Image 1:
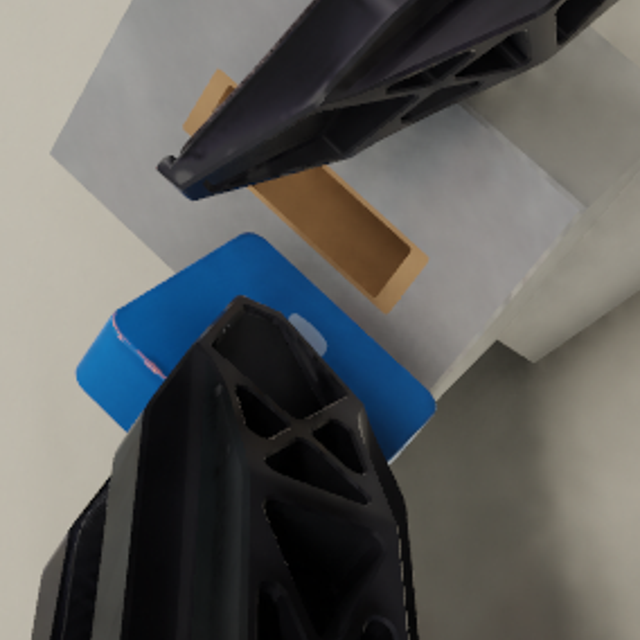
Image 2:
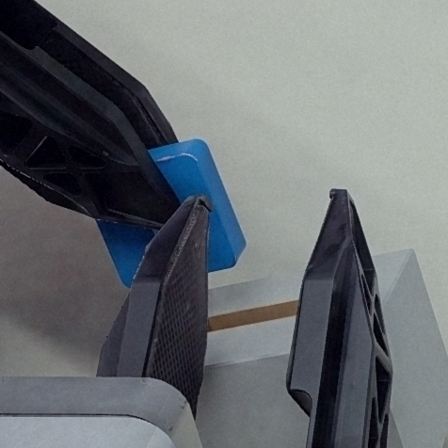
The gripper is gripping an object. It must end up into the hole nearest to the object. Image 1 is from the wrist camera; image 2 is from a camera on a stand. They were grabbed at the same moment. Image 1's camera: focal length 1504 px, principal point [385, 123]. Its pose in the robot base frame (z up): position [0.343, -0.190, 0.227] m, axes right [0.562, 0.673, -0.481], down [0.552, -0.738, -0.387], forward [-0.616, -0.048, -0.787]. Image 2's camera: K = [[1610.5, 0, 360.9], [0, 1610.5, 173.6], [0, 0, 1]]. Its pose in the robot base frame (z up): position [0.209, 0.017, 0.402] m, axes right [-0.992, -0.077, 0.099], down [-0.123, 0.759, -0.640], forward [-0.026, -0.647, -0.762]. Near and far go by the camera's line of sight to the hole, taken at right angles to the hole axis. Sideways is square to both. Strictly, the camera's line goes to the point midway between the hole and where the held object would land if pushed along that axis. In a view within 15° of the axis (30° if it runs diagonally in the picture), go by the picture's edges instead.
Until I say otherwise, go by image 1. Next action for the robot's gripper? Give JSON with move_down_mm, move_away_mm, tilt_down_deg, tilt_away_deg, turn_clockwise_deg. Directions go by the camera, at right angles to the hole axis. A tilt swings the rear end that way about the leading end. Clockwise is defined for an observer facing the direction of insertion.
{"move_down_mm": -17.0, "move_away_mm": 0.7, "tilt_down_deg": 1, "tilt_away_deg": 4, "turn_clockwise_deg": 0}

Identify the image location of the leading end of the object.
[327, 337]

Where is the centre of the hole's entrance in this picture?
[302, 191]

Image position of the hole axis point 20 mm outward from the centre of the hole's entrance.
[217, 245]

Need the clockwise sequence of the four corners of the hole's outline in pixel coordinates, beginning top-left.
[229, 83], [412, 249], [375, 299], [197, 136]

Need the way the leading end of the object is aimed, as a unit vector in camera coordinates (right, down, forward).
[0.42, -0.24, 0.87]

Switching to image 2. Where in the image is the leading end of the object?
[187, 270]

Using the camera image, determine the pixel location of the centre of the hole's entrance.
[260, 314]

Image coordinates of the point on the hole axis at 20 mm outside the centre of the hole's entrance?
[235, 241]

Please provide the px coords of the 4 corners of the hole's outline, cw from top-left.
[207, 317], [326, 294], [316, 311], [194, 334]

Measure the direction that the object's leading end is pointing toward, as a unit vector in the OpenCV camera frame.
[0.32, 0.88, 0.34]

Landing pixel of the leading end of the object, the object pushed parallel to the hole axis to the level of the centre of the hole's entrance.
[205, 320]

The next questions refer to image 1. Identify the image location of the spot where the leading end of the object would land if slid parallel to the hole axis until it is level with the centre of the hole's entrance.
[381, 293]
